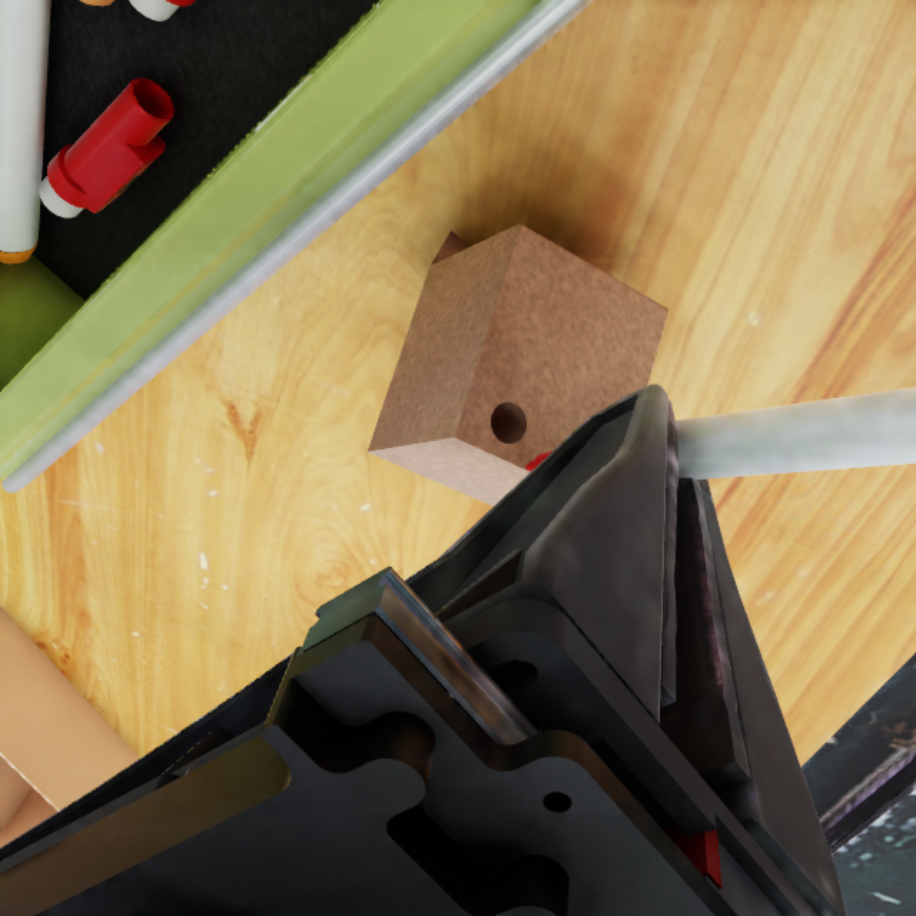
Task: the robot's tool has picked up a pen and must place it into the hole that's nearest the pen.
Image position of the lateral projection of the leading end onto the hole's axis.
(514, 422)
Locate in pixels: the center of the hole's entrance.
(508, 423)
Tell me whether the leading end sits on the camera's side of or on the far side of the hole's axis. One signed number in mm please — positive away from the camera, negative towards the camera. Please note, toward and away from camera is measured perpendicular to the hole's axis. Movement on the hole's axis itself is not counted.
2
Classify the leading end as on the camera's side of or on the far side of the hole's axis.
Far side
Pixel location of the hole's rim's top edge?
(505, 402)
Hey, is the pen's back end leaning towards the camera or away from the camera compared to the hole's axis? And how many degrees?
4° away
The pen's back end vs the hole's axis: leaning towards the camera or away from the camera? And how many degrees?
4° away
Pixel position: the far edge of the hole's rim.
(526, 420)
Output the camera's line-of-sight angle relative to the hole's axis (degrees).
32
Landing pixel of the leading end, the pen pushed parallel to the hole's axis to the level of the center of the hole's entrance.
(522, 467)
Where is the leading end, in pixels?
(527, 466)
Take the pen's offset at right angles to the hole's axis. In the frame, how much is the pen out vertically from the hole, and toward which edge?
9 mm, toward the bottom edge
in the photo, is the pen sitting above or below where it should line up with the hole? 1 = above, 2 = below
2
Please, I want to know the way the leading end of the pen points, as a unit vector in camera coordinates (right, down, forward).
[-0.54, 0.07, 0.84]
